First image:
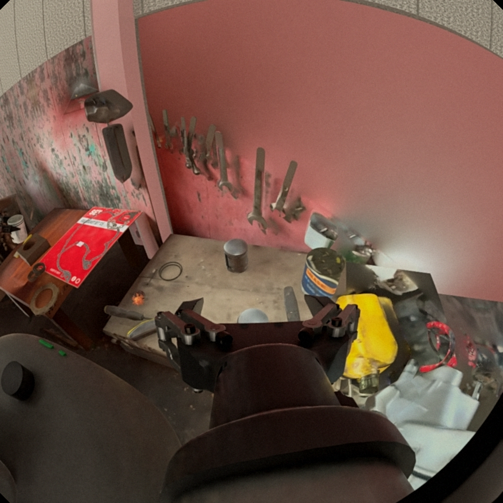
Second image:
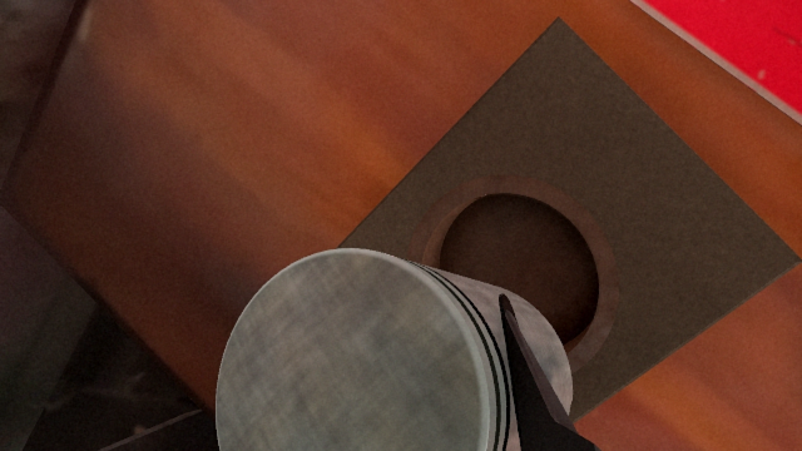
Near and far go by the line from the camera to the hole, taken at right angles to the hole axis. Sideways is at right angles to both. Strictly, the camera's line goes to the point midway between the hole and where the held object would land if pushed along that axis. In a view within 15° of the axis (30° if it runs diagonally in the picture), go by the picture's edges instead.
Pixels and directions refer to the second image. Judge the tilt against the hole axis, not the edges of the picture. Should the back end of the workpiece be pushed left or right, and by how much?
Right, 3°
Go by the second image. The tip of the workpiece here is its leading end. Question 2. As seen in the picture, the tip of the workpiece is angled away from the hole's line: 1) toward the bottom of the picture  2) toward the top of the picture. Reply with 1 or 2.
1
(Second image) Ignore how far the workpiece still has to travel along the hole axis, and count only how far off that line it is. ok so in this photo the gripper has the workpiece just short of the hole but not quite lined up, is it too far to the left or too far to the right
too far to the left
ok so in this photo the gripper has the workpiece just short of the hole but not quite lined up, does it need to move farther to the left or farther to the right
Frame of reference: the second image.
farther to the right
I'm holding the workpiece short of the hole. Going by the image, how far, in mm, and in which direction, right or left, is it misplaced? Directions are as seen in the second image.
1.4 mm, left
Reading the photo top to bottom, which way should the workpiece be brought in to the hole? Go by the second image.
Toward the top
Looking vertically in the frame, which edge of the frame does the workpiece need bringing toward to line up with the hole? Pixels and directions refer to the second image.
The top edge
